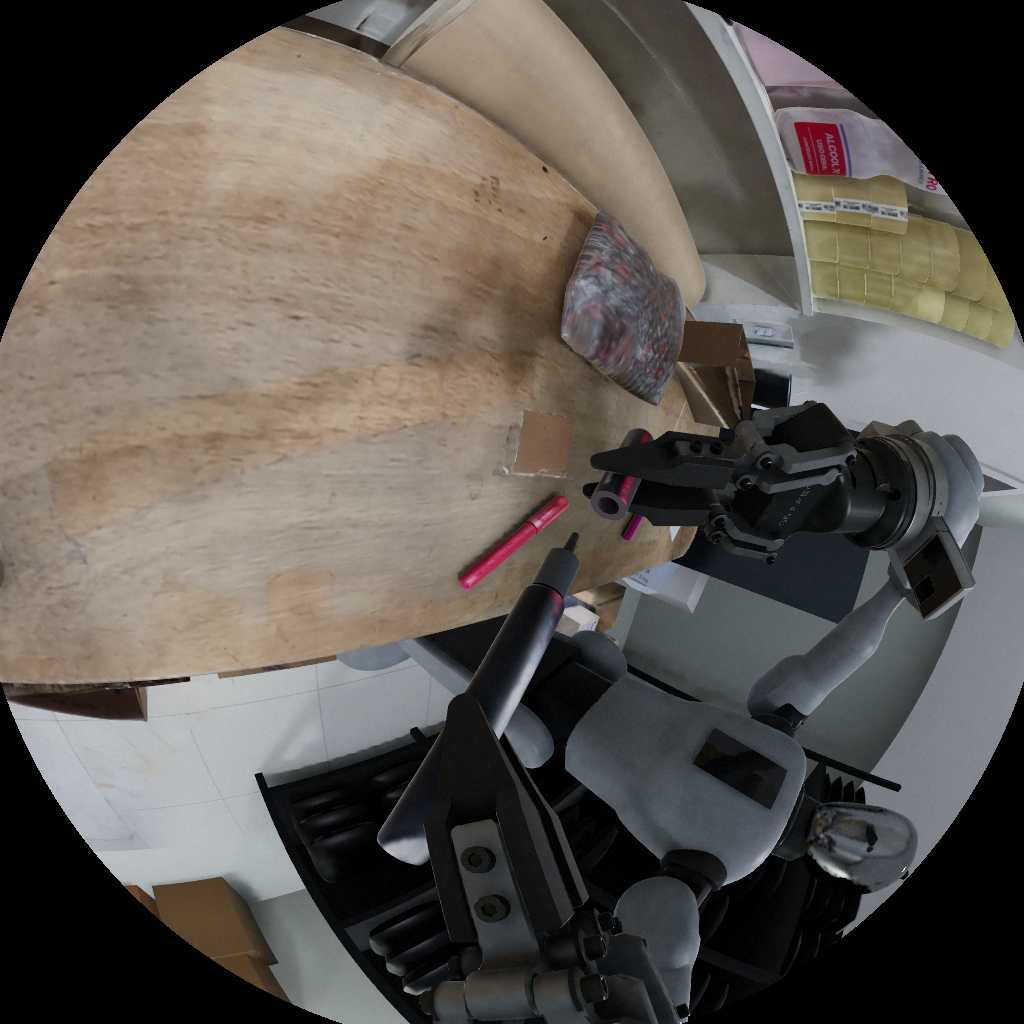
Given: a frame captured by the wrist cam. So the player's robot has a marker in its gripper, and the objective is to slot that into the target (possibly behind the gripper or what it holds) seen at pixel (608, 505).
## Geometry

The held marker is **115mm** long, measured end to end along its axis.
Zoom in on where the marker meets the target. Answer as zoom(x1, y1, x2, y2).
zoom(510, 460, 660, 610)
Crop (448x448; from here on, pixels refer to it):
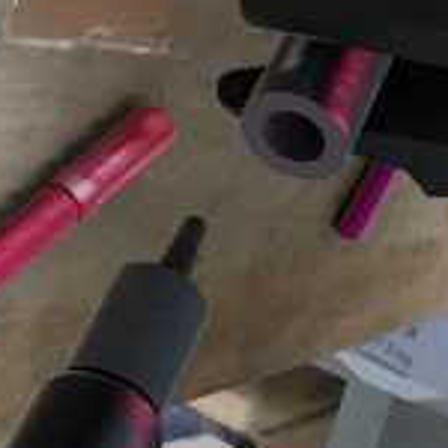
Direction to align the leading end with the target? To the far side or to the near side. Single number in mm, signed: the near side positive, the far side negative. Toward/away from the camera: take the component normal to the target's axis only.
-1
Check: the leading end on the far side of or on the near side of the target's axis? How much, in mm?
1 mm to the near side
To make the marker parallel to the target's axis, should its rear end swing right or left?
Left
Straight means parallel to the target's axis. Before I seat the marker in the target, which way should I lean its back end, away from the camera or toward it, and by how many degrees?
Away from the camera, by 3.9 degrees.
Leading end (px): (195, 222)
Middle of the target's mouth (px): (293, 137)
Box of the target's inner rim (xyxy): [261, 110, 325, 163]
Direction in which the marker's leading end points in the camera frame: [0.44, -0.65, 0.62]
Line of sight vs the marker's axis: 50.0°
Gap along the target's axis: 21 mm
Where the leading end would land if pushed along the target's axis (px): (258, 112)
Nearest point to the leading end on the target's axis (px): (234, 249)
